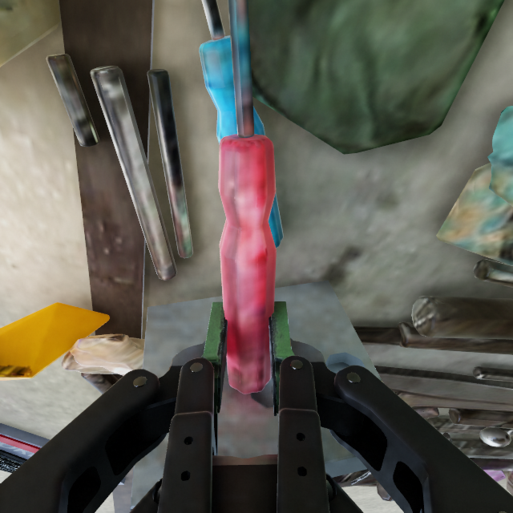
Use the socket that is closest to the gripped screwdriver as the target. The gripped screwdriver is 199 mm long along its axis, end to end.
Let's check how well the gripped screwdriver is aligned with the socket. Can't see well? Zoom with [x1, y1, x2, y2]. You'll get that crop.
[120, 220, 350, 450]
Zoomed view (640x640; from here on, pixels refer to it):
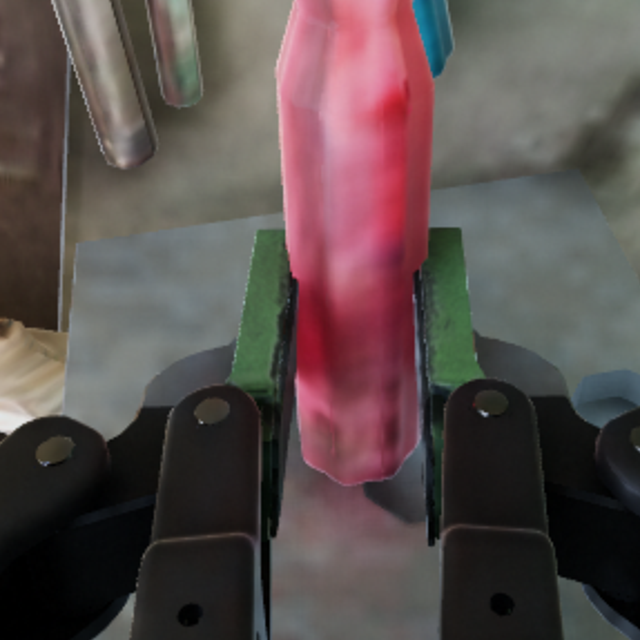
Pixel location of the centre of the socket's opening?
(419, 461)
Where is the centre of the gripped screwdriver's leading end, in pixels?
(359, 439)
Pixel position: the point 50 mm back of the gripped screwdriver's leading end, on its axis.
(353, 237)
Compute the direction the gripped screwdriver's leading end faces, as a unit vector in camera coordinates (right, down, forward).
[0.01, 0.86, 0.51]
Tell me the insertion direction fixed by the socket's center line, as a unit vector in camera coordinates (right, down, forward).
[0.01, 0.78, 0.63]
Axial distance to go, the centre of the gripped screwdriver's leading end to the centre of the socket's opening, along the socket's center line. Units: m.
0.0078 m
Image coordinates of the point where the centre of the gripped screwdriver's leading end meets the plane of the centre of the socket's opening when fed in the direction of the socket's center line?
(360, 460)
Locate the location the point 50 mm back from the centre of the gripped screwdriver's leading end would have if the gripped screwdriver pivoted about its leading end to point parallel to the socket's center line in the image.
(350, 269)
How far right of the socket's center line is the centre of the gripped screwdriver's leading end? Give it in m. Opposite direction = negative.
-0.0118
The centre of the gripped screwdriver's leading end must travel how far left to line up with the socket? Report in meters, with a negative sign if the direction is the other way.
-0.0118
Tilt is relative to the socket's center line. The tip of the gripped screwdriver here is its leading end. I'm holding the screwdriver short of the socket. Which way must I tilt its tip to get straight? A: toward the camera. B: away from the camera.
B
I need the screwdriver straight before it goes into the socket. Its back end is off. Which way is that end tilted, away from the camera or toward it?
Away from the camera.
